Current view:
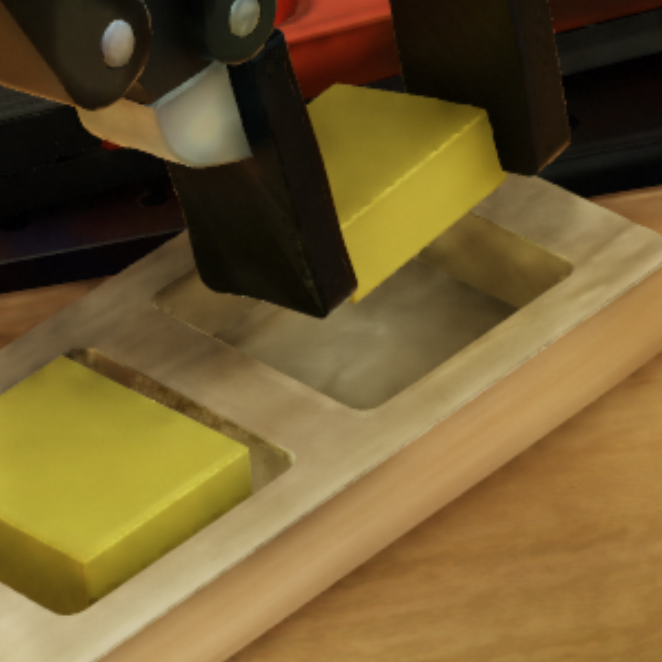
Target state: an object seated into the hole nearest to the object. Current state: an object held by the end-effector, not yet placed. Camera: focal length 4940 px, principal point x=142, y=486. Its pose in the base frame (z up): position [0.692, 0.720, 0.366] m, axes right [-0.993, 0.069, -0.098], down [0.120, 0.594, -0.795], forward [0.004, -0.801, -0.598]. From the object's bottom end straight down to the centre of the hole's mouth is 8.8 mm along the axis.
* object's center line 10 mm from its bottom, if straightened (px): x=349, y=160
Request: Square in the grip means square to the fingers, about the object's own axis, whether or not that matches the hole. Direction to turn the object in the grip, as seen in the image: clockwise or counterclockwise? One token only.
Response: clockwise
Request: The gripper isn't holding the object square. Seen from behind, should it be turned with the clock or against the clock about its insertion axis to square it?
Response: It should be turned with the clock.
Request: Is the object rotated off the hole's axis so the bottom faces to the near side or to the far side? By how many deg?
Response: 7° to the near side
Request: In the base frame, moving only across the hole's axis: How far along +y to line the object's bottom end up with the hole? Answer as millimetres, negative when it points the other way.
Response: -0.1
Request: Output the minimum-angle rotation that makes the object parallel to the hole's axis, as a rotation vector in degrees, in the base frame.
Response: [-8, -9, 0]
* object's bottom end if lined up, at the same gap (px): x=358, y=226
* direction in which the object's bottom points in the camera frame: [0.25, 0.84, 0.48]
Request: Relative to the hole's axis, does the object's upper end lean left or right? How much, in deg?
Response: 9° left
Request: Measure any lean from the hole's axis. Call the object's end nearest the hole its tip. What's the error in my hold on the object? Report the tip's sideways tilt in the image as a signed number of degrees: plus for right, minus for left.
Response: 9°
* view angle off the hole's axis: 55°
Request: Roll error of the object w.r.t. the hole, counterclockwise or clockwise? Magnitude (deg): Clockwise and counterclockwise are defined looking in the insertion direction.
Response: 6° counterclockwise
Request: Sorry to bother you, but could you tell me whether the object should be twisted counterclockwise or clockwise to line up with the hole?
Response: Clockwise
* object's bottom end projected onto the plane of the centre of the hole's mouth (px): x=360, y=285
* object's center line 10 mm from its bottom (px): x=336, y=157
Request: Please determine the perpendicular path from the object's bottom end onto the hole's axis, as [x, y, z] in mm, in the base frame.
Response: [-0.4, -0.1, 0.0]
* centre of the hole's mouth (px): x=363, y=284
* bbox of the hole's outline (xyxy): [144, 163, 583, 415]
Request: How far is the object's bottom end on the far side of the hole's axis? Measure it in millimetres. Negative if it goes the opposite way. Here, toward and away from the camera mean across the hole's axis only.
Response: -0.1
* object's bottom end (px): x=355, y=227
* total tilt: 12°
